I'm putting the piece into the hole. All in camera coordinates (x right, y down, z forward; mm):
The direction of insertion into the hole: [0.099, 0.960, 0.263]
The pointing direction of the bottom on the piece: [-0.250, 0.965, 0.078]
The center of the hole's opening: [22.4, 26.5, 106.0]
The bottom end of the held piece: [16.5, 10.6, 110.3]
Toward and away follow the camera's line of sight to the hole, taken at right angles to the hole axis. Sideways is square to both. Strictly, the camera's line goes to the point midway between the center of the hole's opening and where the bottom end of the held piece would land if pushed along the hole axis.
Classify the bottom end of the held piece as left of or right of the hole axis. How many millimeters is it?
Left, 6 mm
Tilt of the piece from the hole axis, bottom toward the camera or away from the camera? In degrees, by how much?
Toward, 14°
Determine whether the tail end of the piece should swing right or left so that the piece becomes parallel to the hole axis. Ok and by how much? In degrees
Left, 18°
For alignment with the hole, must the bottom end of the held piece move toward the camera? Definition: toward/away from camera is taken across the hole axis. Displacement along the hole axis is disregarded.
Yes
